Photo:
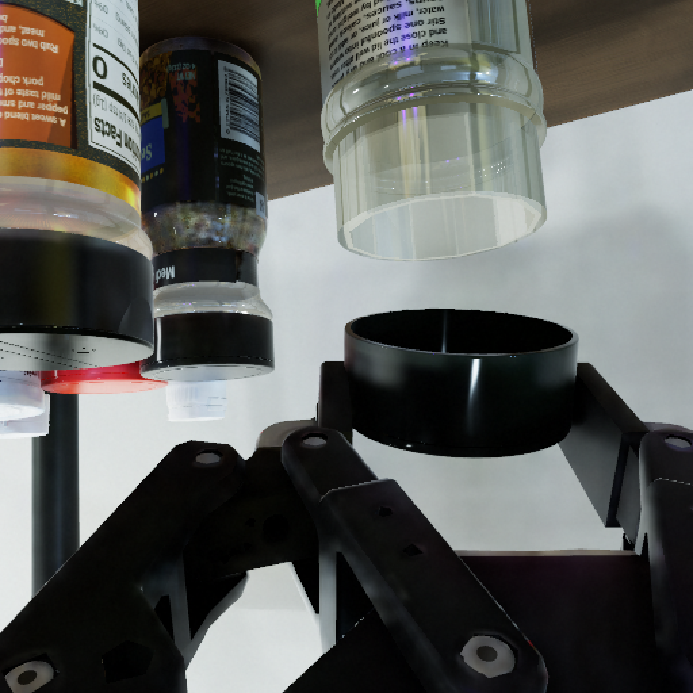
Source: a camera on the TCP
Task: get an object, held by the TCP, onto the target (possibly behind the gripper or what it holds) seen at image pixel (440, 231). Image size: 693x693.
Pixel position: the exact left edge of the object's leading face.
[345, 324]

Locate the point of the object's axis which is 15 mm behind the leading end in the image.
[456, 388]

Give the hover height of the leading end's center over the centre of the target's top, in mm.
24.7

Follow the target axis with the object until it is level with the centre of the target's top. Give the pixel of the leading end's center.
[449, 228]

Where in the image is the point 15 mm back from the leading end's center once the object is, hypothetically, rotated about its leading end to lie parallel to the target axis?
[464, 391]

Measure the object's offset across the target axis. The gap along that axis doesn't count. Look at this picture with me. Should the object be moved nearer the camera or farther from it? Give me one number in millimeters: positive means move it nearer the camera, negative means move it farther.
-2.0 mm

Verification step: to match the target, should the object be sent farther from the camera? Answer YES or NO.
YES

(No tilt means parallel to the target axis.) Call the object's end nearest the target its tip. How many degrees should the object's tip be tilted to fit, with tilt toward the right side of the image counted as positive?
-8°

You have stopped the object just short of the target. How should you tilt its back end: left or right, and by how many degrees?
Right, 8°

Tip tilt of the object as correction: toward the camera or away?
As correction, the tip should be tilted 22° away from the camera.

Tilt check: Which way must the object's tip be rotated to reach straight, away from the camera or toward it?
The tip must be rotated 22° away from the camera.

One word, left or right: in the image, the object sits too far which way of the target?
right

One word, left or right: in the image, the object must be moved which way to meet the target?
left
